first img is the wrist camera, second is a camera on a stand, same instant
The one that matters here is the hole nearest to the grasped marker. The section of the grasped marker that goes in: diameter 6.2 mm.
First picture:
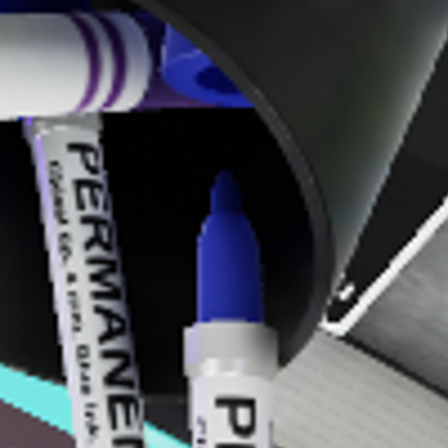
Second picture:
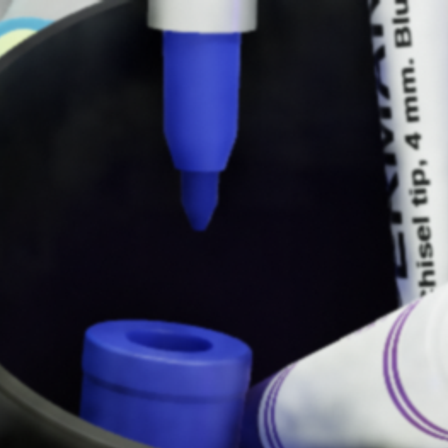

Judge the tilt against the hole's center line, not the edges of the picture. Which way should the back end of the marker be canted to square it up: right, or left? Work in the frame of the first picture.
It should be canted left.
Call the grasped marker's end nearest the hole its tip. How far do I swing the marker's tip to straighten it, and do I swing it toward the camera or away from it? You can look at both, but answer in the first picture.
2°, toward the camera
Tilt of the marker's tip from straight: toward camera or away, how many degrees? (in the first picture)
Away, 2°
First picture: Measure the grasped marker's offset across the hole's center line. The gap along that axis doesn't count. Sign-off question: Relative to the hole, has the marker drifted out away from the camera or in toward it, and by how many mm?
Out away from the camera, 2.4 mm
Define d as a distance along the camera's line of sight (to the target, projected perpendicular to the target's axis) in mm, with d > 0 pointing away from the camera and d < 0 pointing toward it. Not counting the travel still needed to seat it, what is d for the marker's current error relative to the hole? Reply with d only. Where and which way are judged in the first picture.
2.4
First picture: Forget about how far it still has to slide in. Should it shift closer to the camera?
Yes
